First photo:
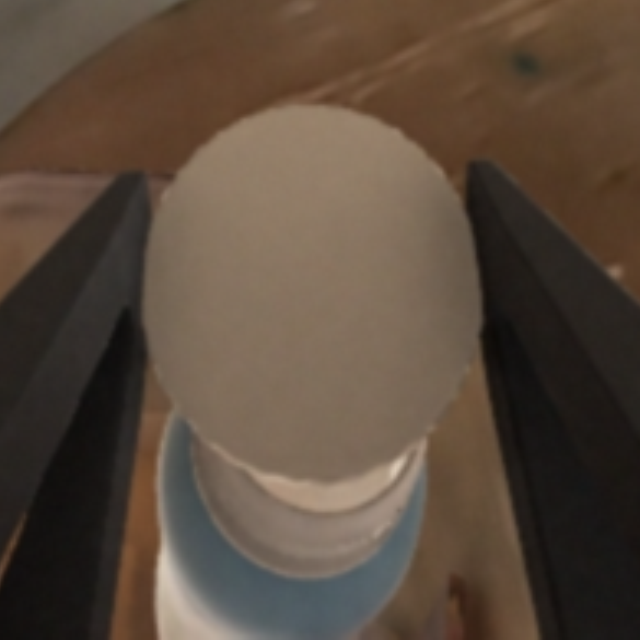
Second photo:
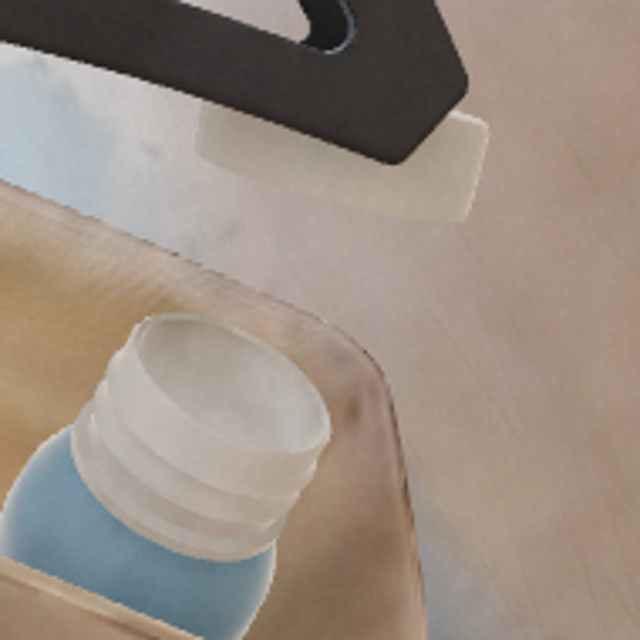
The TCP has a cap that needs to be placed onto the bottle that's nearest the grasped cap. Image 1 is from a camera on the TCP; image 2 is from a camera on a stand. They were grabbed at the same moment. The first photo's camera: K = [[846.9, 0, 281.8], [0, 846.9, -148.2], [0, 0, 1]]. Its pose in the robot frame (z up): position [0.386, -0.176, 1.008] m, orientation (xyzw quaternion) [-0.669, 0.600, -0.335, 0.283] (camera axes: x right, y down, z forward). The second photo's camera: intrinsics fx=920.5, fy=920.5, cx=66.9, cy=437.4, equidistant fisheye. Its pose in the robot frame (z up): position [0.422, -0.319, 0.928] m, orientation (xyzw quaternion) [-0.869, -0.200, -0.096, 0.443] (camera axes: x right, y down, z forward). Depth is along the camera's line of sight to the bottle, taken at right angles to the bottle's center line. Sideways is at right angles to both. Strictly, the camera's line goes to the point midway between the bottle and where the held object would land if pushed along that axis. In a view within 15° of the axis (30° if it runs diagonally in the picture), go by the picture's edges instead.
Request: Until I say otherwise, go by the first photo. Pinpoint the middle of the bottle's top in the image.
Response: (320, 386)
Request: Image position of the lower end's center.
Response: (311, 292)
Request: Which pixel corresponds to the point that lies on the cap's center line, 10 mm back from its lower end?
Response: (310, 275)
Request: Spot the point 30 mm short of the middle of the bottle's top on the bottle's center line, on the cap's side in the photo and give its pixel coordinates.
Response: (350, 299)
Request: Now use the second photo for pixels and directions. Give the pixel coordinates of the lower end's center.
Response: (329, 178)
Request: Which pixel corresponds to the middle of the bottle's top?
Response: (234, 377)
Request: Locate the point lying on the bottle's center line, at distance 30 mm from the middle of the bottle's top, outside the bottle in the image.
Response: (326, 213)
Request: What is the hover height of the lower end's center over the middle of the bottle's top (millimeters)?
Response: 33.3
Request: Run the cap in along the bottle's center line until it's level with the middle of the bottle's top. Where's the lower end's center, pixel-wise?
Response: (231, 357)
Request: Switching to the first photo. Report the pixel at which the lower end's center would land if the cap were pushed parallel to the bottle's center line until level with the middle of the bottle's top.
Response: (283, 391)
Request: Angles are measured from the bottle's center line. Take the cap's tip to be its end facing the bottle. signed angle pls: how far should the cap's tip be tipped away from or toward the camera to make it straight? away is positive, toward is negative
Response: -16°
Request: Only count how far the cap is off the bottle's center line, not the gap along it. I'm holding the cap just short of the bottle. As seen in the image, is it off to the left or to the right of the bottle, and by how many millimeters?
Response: To the left, 5.1 mm
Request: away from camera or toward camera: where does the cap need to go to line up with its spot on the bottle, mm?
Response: away from camera, 2.9 mm
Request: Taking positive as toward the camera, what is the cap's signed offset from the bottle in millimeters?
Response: +2.9 mm
